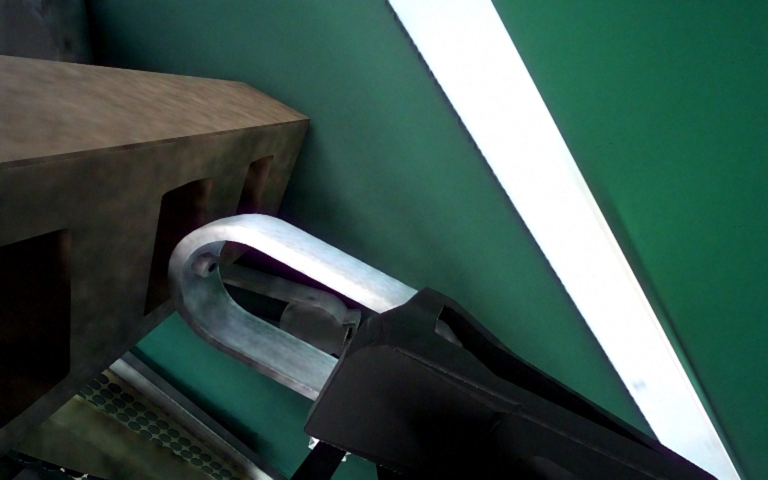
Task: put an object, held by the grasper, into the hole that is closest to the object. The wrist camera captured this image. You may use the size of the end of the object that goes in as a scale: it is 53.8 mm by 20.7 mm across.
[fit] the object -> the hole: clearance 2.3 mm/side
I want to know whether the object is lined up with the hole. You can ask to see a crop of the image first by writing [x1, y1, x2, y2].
[50, 110, 400, 460]
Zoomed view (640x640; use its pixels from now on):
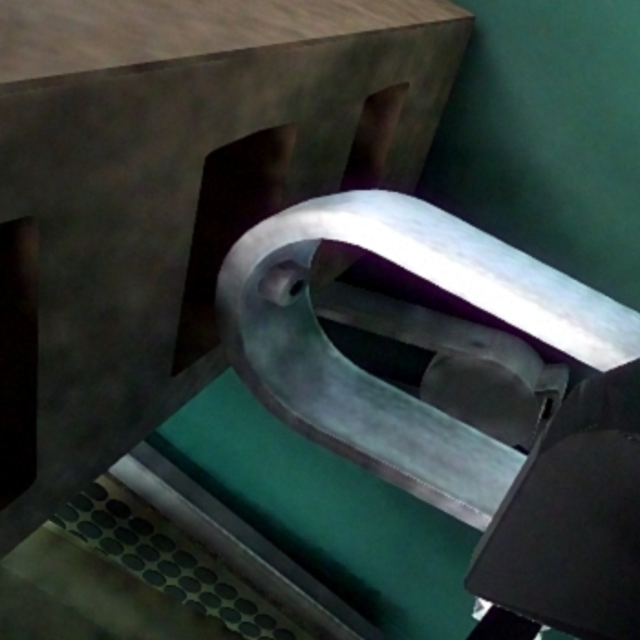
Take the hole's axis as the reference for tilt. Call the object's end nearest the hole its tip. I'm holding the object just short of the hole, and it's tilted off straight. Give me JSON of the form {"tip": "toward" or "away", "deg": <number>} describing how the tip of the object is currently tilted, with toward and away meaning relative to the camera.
{"tip": "away", "deg": 4}
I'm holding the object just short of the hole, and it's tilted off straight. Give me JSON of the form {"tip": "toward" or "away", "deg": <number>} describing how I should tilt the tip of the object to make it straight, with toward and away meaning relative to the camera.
{"tip": "toward", "deg": 4}
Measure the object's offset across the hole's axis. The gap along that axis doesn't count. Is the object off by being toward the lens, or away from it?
Toward the lens, 1.9 mm.
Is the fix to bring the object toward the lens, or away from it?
Away from the lens, 1.9 mm.
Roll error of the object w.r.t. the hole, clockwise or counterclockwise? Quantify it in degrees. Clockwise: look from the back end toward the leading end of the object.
6° clockwise
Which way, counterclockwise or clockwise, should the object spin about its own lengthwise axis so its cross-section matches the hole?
Counterclockwise
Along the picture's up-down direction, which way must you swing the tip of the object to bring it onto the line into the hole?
Downward
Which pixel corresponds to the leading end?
(250, 258)
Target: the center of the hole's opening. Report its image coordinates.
(234, 250)
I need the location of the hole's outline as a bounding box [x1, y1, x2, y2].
[169, 116, 300, 383]
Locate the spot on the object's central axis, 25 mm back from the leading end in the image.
(357, 313)
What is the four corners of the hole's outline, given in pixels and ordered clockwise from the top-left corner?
(206, 148), (300, 116), (253, 318), (169, 383)
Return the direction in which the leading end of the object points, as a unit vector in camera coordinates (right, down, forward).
[-0.88, -0.47, -0.01]
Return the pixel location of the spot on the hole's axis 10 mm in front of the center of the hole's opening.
(279, 272)
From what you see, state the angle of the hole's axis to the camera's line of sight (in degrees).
65
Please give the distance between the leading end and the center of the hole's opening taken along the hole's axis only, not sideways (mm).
4.4
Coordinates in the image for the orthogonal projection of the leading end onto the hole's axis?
(254, 260)
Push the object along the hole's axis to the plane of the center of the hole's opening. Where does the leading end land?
(230, 248)
